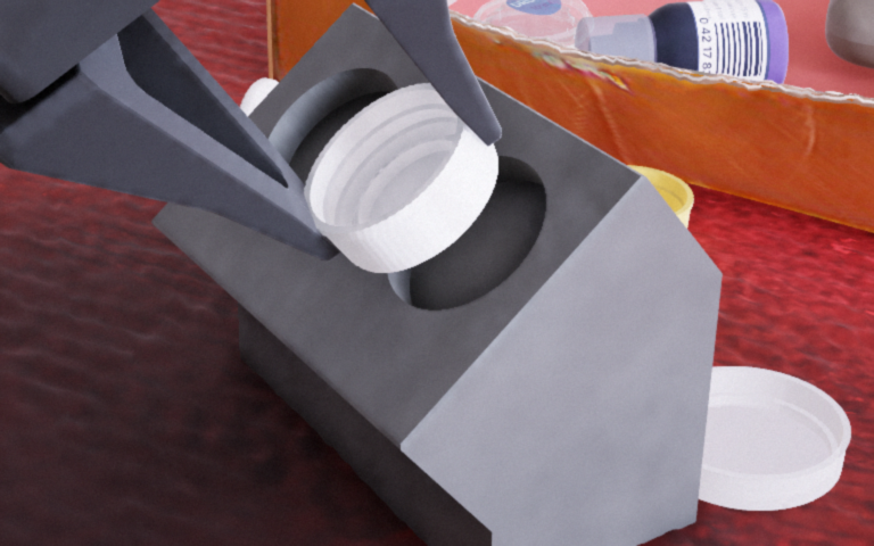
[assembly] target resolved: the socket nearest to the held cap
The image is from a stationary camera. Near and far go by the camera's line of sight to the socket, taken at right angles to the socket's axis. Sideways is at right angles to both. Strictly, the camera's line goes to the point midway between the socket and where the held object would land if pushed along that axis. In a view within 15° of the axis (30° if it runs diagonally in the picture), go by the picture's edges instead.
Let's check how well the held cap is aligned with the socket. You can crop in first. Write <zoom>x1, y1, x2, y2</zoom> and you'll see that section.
<zoom>320, 0, 660, 340</zoom>
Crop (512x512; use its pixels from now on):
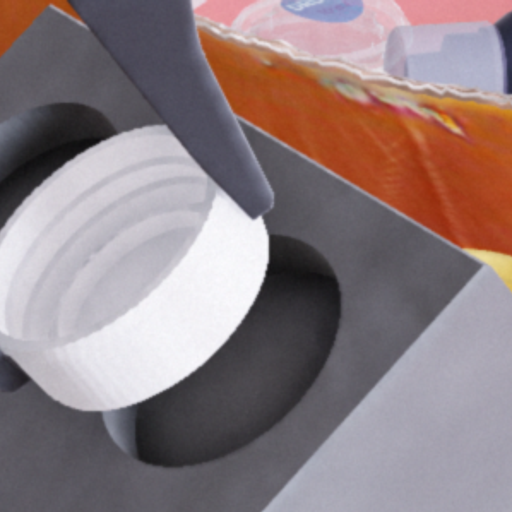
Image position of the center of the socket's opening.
(218, 348)
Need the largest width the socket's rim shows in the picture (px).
280
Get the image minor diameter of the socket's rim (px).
183
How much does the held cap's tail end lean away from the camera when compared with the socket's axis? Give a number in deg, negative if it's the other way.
6
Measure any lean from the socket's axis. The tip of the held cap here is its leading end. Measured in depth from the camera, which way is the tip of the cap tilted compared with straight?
Toward the camera
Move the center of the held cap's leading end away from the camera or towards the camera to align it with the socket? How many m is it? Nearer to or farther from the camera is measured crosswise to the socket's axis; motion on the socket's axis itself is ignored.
0.0017 m away
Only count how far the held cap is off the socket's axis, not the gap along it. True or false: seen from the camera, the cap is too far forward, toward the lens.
True
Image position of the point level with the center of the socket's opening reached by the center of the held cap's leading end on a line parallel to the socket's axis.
(212, 366)
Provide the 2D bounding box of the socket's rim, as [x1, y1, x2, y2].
[100, 234, 340, 466]
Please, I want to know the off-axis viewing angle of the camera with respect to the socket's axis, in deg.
49
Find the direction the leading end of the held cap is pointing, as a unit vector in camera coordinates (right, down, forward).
[0.55, 0.61, 0.58]
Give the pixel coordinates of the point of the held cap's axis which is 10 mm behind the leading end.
(111, 255)
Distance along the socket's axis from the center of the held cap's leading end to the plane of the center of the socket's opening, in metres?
0.0128 m
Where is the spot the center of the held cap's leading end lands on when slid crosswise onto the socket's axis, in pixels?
(164, 289)
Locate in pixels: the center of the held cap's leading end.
(157, 308)
